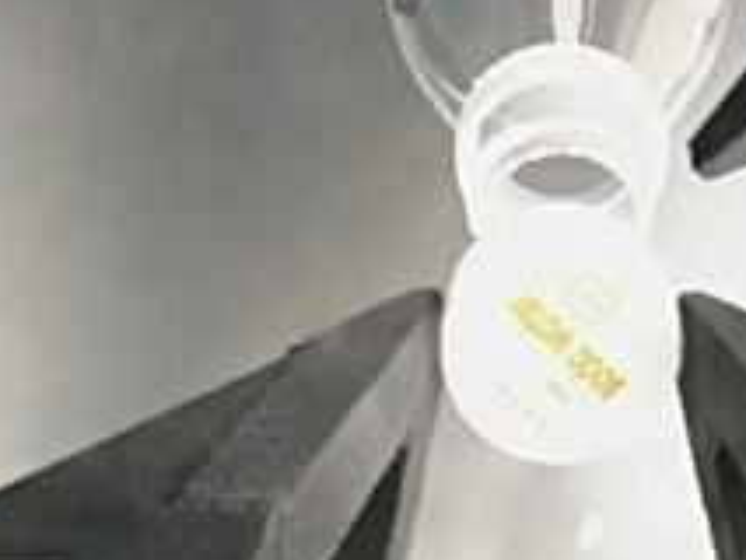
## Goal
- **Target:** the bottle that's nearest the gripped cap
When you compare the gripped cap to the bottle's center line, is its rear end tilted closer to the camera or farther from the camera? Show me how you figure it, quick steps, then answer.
Leading end at [559, 315]
10 mm back along its center line: [560, 334]
If it were straight, that would be at [559, 360]
The difference has a component of 23.1 px closer to the camera
At about 6.18 px/mm, that's 23.1 / 6.18 = 3.7 mm
Its rear end leans asin(3.7 / 10) = 22° that way, so its leading end points farther from the camera
=> Closer
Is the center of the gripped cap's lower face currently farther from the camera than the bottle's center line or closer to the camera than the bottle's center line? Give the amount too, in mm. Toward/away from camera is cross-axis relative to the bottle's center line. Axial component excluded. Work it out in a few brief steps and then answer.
Leading end at [559, 315], bottle at [561, 222]
Gap along the axis ≈ 11.1 mm
Pushed straight on, it lands at [559, 269]
Its miss has a component of 47.6 px farther from the camera
Scale that way ≈ 6.0 px/mm
Offset = 47.6 / 6.0 = 7.9 mm
=> 7.9 mm farther
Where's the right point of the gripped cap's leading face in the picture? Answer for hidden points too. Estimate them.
[673, 314]
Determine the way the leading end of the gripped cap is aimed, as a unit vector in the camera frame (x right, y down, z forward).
[-0.02, -0.27, 0.96]
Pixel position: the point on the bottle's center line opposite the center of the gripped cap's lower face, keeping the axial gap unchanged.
[561, 266]
